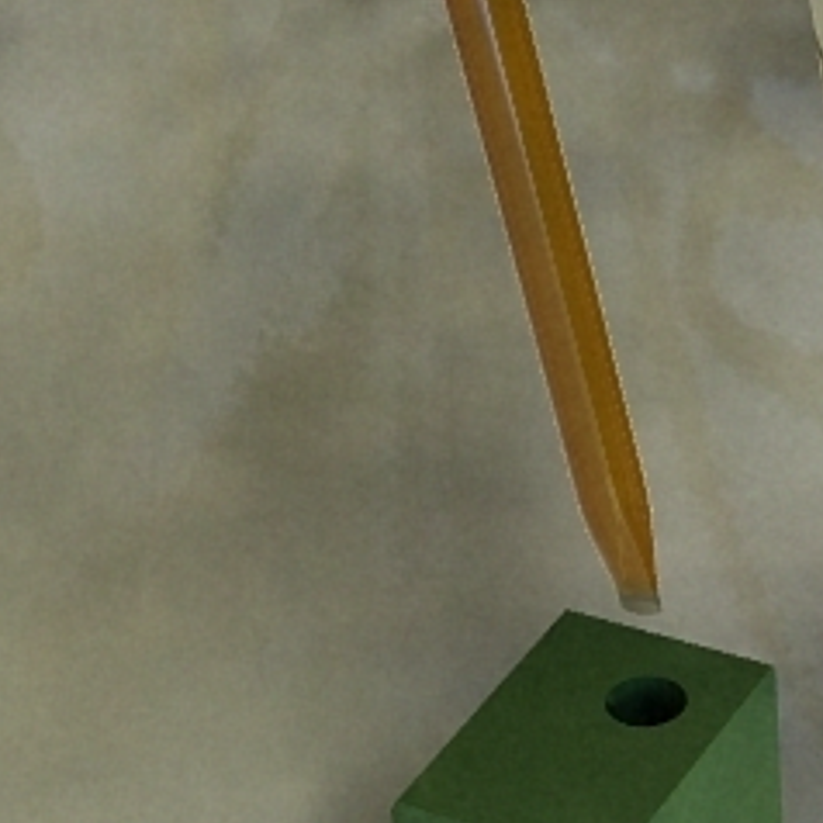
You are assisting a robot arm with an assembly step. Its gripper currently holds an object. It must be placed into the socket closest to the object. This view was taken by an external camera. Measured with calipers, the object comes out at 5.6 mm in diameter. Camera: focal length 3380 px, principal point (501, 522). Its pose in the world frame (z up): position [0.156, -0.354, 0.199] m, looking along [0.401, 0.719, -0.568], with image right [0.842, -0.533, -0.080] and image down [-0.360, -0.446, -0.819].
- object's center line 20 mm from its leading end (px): (586, 395)
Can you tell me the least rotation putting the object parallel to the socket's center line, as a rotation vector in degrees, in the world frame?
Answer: [6, 6, 0]
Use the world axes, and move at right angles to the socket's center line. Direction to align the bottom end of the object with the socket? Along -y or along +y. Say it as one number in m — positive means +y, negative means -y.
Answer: +0.0007
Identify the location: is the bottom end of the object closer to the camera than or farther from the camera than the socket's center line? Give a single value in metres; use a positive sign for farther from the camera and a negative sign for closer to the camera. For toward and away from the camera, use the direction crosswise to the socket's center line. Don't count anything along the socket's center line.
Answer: -0.0007
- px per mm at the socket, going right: 12.4
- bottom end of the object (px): (641, 607)
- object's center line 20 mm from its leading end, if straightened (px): (626, 394)
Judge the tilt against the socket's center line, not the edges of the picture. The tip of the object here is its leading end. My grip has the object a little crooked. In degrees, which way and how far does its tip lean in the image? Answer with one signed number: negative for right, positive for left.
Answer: -9°
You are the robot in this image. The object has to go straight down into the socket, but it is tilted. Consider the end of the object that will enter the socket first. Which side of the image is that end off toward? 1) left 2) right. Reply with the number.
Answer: 2
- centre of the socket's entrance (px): (645, 701)
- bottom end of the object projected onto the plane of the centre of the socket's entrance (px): (648, 706)
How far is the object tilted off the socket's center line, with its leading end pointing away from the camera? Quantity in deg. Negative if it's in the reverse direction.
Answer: -2
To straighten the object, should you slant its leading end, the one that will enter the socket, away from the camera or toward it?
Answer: away
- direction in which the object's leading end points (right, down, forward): [0.23, 0.82, 0.53]
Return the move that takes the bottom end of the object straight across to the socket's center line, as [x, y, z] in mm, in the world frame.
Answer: [0.2, 0.7, 0.0]
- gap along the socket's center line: 0.0099 m
